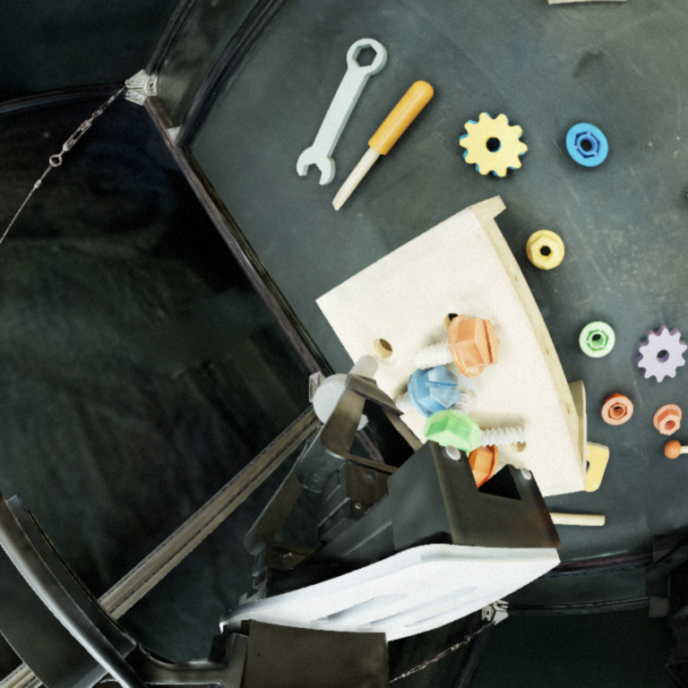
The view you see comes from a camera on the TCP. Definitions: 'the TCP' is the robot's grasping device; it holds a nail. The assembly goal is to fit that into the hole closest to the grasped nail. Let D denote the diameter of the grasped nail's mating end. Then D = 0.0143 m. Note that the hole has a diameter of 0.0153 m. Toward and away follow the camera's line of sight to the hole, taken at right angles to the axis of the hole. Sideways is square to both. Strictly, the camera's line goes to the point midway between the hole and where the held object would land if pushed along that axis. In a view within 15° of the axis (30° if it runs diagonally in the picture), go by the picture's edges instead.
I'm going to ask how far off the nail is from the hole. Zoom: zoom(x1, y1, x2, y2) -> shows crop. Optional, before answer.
zoom(320, 310, 420, 410)
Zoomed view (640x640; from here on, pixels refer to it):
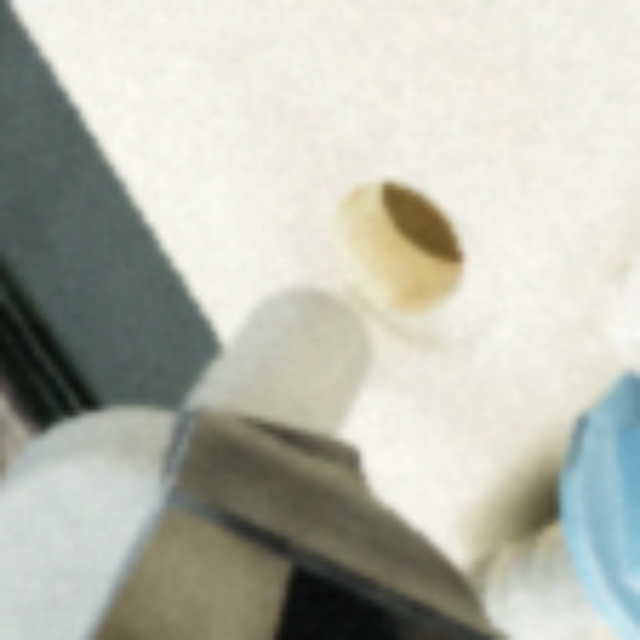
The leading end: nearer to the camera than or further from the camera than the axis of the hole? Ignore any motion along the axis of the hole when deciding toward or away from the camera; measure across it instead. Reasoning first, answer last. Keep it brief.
Leading end at (309, 346), hole at (396, 248)
Gap along the axis ≈ 10.7 mm
Pushed straight in, it lands at (356, 298)
Its miss has a component of 64.1 px further from the camera
Scale that way ≈ 7.19 px/mm
Offset = 64.1 / 7.19 = 8.9 mm
Answer: Further
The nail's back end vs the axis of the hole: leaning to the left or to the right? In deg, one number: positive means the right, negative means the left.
6
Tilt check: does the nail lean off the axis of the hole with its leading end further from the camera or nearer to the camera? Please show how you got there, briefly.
If it were straight, the nail would be seen about 43° from end-on
It's seen about 31° from end-on
Its back end leans 43 - 31 = 12° nearer to the camera, so its leading end points further from the camera
Answer: Further
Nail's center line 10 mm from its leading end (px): (282, 390)
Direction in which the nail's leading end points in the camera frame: [0.33, -0.38, 0.86]
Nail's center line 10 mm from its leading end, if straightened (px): (261, 394)
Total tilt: 14 degrees
